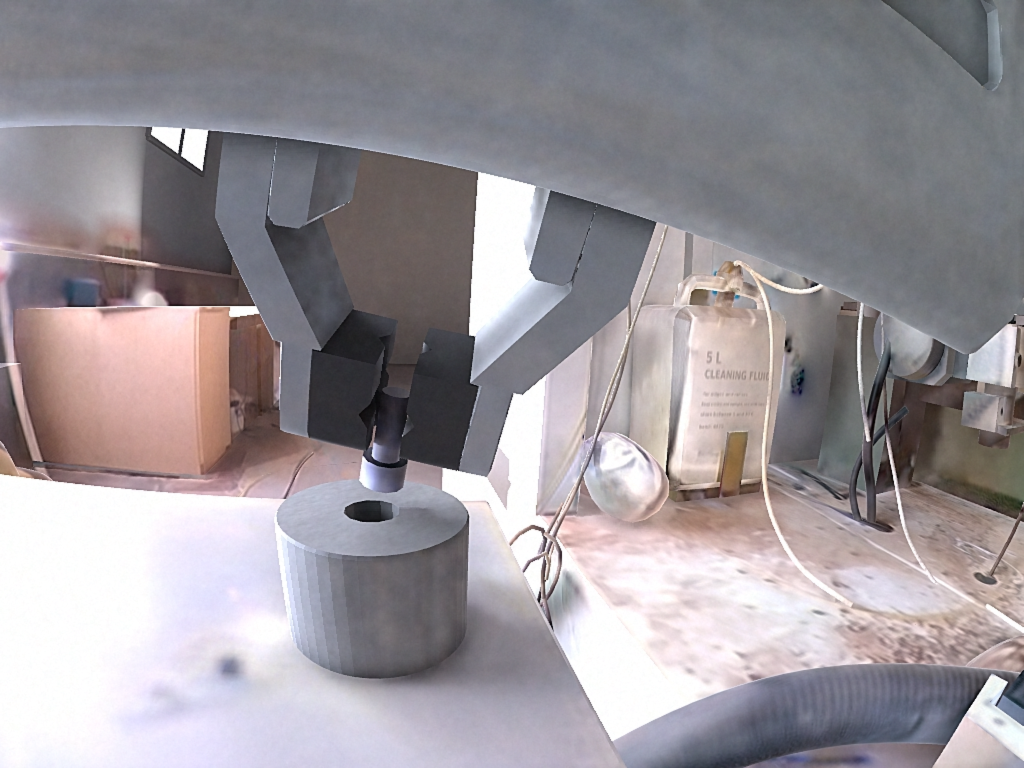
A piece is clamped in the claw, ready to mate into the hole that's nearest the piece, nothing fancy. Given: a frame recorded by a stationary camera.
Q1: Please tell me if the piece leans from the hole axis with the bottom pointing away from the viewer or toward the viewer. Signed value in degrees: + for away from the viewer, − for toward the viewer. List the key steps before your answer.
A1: Bottom at (381, 481)
10 mm back along its center line: (390, 429)
If it were straight, that would be at (381, 425)
The difference has a component of 2.5 px toward the viewer
At about 1.43 px/mm, that's 2.5 / 1.43 = 1.7 mm
Its upper end leans asin(1.7 / 10) = 10° that way, so its bottom points away from the viewer
Answer: 10
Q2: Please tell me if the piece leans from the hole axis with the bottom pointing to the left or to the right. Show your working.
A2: Bottom at (381, 481)
10 mm back along its center line: (390, 429)
If it were straight, that would be at (381, 425)
The difference has a component of 8.7 px to the right
At about 5.85 px/mm, that's 8.7 / 5.85 = 1.5 mm
Its upper end leans asin(1.5 / 10) = 9° that way, so its bottom points to the left
Answer: left
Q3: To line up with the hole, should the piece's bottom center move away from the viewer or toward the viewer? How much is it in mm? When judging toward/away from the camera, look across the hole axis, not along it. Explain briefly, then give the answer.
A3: Bottom at (381, 481), hole at (371, 510)
Gap along the axis ≈ 4.6 mm
Pushed straight in, it lands at (382, 504)
Its miss has a component of 5.8 px away from the viewer
Scale that way ≈ 2.2 px/mm
Offset = 5.8 / 2.2 = 2.6 mm
Answer: toward, 2.6 mm
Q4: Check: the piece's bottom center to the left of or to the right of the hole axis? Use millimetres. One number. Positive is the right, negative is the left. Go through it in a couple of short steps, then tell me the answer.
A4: Bottom at (381, 481), hole at (371, 510)
Gap along the axis ≈ 4.6 mm
Pushed straight in, it lands at (382, 504)
Its miss has a component of 10.6 px to the right
Scale that way ≈ 5.64 px/mm
Offset = 10.6 / 5.64 = 1.9 mm
Answer: 1.9
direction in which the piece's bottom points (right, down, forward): [-0.24, 0.93, 0.27]
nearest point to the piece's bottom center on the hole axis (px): (371, 486)
